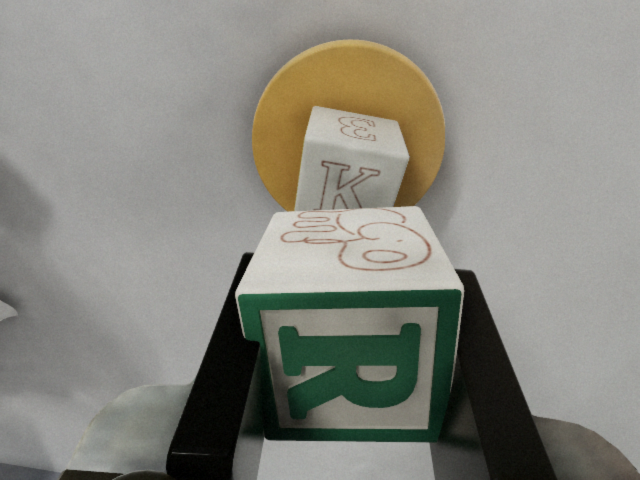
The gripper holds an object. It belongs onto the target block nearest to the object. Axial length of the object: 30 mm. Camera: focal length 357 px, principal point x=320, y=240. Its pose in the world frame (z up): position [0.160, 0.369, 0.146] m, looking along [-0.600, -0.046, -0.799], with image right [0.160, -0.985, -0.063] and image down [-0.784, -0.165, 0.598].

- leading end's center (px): x=348, y=271
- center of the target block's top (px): x=346, y=193
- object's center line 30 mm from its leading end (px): x=350, y=374
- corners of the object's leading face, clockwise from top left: x=272, y=210, x=420, y=203, x=414, y=324, x=288, y=326
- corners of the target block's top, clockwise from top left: x=303, y=136, x=411, y=155, x=382, y=241, x=291, y=225
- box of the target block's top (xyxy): [291, 136, 411, 241]
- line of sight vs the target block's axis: 29°
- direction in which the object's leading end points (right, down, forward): [0.06, -0.43, 0.90]
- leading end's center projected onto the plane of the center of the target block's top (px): x=348, y=192
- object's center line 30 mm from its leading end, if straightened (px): x=348, y=400
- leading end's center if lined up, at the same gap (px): x=346, y=272
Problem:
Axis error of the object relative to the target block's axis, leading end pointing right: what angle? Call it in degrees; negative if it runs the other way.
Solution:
0
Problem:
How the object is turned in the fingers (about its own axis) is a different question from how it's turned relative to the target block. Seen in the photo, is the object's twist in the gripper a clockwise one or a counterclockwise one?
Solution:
It's a counterclockwise twist.
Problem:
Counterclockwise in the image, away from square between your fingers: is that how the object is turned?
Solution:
Yes
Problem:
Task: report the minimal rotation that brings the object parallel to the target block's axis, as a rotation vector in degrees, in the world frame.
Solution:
[2, -11, 0]
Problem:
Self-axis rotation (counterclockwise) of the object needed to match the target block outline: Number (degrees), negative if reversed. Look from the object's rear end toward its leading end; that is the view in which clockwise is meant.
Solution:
-14
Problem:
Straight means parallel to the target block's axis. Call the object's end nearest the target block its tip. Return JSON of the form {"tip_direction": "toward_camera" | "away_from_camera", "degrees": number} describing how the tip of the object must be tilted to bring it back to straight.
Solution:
{"tip_direction": "toward_camera", "degrees": 12}
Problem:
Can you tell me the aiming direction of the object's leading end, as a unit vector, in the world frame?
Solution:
[-0.20, -0.03, -0.98]
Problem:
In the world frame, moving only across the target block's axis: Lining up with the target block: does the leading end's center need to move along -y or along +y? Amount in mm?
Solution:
0 mm
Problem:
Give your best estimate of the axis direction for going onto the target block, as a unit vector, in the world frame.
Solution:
[0.00, 0.00, -1.00]
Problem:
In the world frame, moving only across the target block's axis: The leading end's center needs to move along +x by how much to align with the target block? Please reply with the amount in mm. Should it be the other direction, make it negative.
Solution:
0
